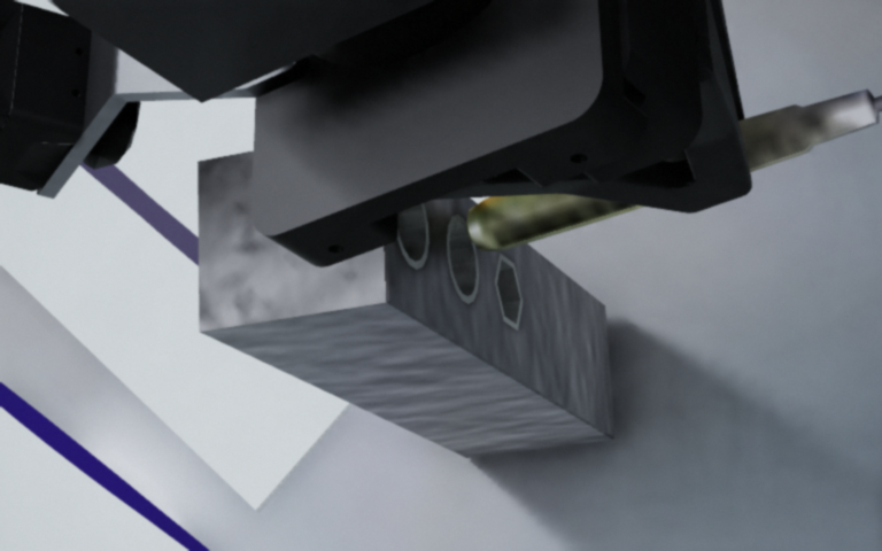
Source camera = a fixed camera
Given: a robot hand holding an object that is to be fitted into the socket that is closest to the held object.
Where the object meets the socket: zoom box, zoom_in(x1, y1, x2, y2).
zoom_in(400, 100, 640, 340)
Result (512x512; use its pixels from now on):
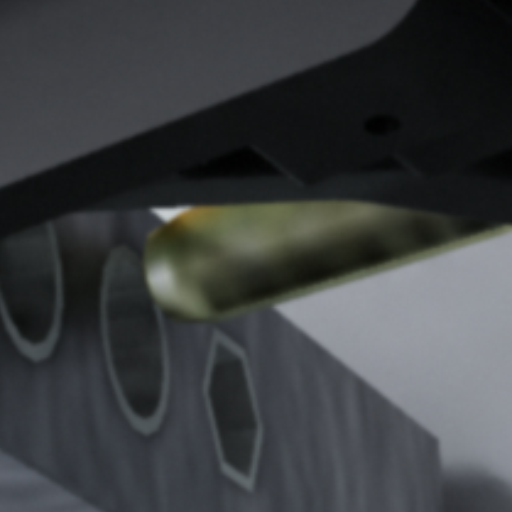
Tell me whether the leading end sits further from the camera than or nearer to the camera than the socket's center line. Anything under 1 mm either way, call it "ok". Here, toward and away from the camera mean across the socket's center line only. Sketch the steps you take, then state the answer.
Leading end at (154, 280), socket at (135, 339)
Gap along the axis ≈ 1.1 mm
Pushed straight in, it lands at (144, 282)
Its miss has a component of 17.9 px further from the camera
Scale that way ≈ 3.45 px/mm
Offset = 17.9 / 3.45 = 5.2 mm
=> further
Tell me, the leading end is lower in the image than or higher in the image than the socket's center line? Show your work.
Leading end at (154, 280), socket at (135, 339)
Gap along the axis ≈ 1.1 mm
Pushed straight in, it lands at (144, 282)
Its miss has a component of 55.0 px toward the top of the picture
Scale that way ≈ 10.35 px/mm
Offset = 55.0 / 10.35 = 5.3 mm
=> higher
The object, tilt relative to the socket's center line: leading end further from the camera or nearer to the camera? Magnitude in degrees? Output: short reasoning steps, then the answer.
If it were straight, the object would be seen about 71° from end-on
It's seen about 66° from end-on
Its rear end leans 71 - 66 = 5° nearer to the camera, so its leading end points further from the camera
=> 5° further
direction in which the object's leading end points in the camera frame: [-0.87, 0.26, 0.42]
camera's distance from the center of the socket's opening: 40.2 cm
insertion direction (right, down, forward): [-0.93, 0.15, 0.35]
